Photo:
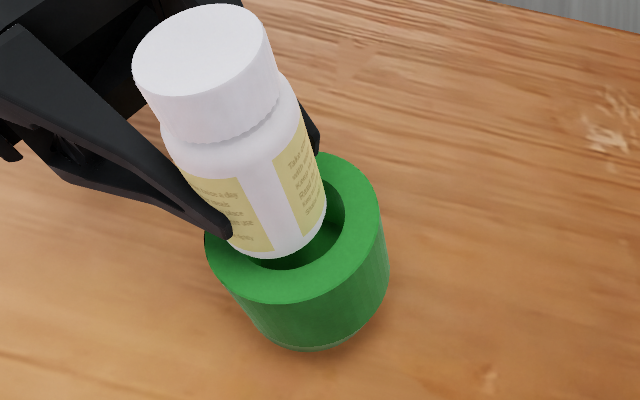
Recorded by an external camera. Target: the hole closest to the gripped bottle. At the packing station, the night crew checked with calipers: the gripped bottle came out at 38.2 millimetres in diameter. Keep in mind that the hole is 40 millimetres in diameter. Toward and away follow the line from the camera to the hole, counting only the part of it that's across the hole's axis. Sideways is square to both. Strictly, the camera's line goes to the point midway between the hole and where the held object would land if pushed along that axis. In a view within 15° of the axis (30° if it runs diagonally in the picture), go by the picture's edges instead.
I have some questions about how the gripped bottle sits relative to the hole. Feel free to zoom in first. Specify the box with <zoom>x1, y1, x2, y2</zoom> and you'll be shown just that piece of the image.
<zoom>110, 0, 490, 380</zoom>
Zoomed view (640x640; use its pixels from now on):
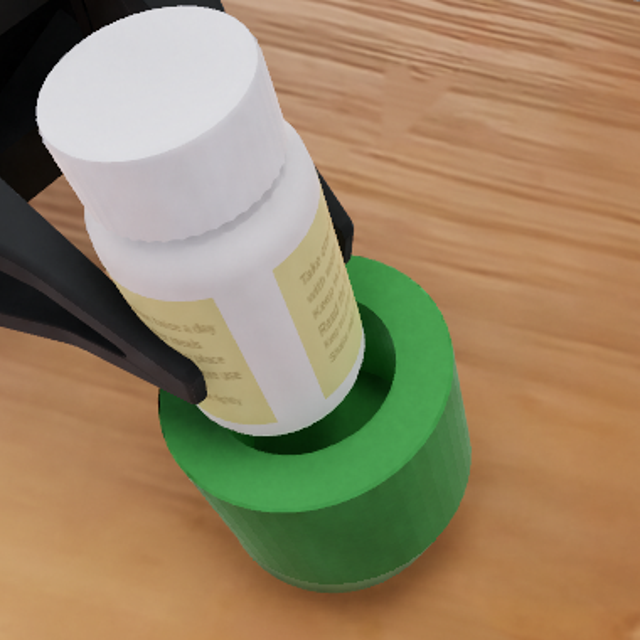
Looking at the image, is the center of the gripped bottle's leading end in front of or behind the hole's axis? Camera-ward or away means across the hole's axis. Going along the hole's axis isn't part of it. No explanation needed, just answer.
Behind
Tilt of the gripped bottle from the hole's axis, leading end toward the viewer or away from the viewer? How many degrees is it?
1 degree away
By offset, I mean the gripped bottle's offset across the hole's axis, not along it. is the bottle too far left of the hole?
yes
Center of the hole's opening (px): (301, 369)
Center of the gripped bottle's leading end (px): (278, 362)
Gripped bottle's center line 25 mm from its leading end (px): (245, 290)
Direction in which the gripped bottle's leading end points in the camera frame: [0.18, 0.55, 0.81]
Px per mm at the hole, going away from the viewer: 3.9
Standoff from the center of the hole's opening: 1 mm
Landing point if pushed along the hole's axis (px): (280, 365)
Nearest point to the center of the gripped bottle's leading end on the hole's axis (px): (299, 365)
